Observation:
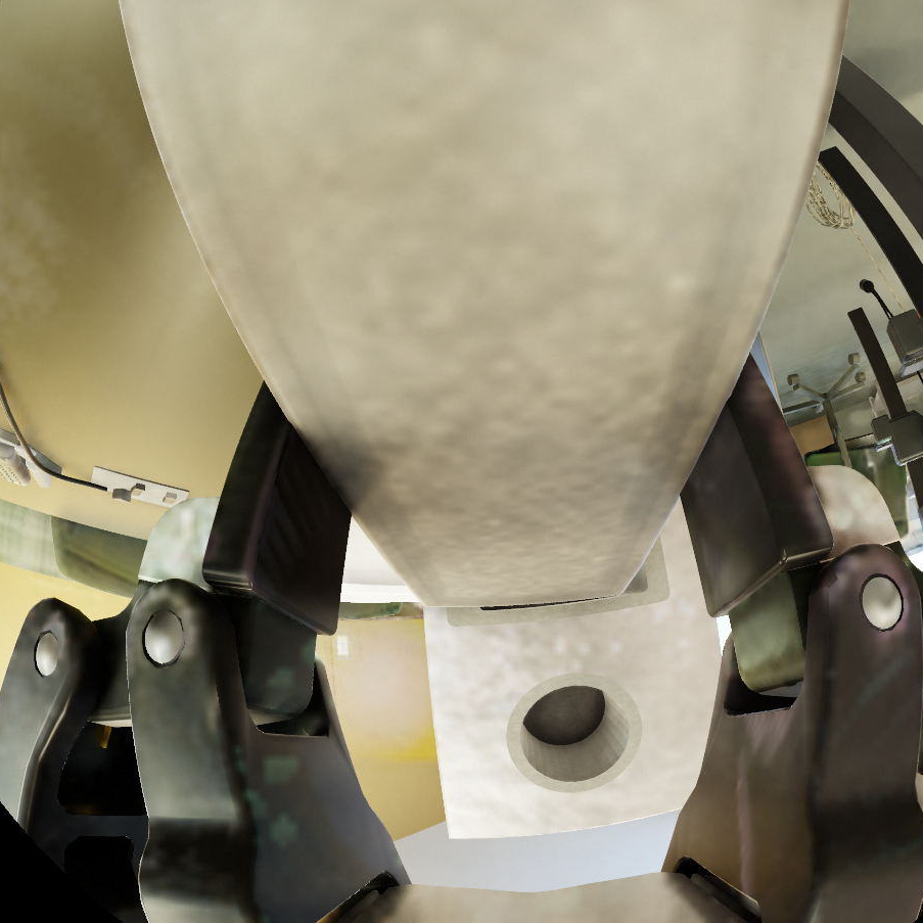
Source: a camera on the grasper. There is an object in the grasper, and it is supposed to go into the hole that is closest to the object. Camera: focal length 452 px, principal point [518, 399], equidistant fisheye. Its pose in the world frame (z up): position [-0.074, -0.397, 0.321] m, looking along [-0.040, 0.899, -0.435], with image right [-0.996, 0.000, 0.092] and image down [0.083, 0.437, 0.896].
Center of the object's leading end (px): [519, 551]
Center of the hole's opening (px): [554, 553]
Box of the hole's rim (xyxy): [461, 492, 648, 613]
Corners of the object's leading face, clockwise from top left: [425, 506], [606, 495], [624, 596], [421, 609]
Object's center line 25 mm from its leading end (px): [516, 507]
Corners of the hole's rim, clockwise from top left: [461, 510], [632, 492], [648, 592], [469, 613]
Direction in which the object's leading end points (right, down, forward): [0.03, 0.65, 0.76]
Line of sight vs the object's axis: 22 degrees

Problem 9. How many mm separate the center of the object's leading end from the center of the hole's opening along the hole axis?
Hard to tell when looking along the axis: roughly 9 to 23 mm. A look from the side would help.
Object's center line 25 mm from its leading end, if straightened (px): [519, 537]
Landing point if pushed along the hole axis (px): [519, 558]

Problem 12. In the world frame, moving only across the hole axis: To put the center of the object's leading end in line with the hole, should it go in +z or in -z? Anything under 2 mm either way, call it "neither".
neither

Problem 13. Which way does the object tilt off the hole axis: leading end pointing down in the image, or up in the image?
Down

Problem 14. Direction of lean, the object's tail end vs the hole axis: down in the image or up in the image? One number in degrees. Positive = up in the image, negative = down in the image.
15

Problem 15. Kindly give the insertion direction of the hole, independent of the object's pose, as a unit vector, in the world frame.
[0.00, 1.00, 0.00]

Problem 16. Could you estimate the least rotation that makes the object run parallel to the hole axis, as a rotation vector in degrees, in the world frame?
[-15, 0, 0]

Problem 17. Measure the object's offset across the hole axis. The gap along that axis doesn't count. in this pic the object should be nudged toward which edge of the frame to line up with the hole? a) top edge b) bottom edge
a

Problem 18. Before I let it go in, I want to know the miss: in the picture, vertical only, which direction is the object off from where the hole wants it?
Down

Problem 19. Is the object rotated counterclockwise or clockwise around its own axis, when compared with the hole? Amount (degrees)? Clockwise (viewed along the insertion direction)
Clockwise, 2 degrees

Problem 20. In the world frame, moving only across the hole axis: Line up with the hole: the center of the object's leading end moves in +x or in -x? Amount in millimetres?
-x, 10.4 mm

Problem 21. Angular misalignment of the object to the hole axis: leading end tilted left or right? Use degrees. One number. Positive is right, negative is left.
2

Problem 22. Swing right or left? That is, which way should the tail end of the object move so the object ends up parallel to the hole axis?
Right

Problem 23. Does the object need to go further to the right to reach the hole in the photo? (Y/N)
Y
